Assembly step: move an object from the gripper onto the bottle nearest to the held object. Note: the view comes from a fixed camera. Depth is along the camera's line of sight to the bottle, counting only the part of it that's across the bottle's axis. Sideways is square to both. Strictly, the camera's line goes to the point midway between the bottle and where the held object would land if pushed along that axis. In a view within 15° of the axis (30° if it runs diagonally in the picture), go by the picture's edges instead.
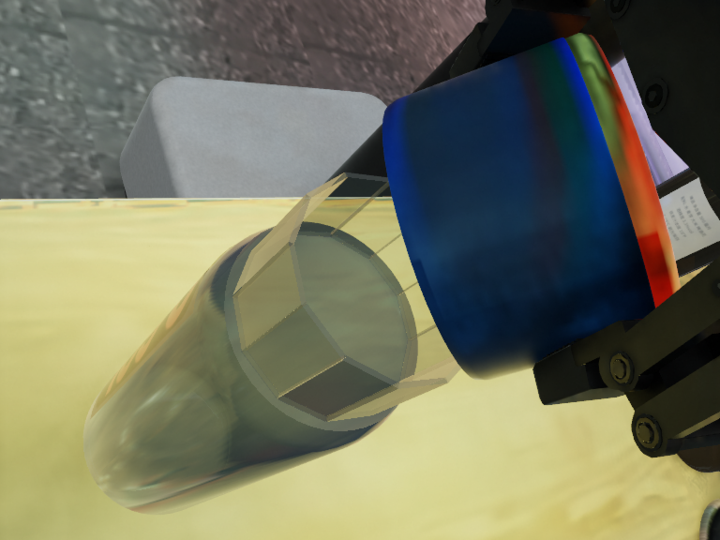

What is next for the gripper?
Tilt the object's back end 17° toward the top of the picture and 29° to the near side, pivoting on its leading end. Then slide it straight on.
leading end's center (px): (440, 240)
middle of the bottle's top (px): (395, 273)
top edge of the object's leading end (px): (394, 103)
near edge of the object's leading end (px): (419, 288)
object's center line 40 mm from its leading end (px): (629, 179)
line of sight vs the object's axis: 79°
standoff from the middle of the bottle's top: 18 mm
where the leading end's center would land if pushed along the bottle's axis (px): (394, 273)
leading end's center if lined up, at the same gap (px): (441, 241)
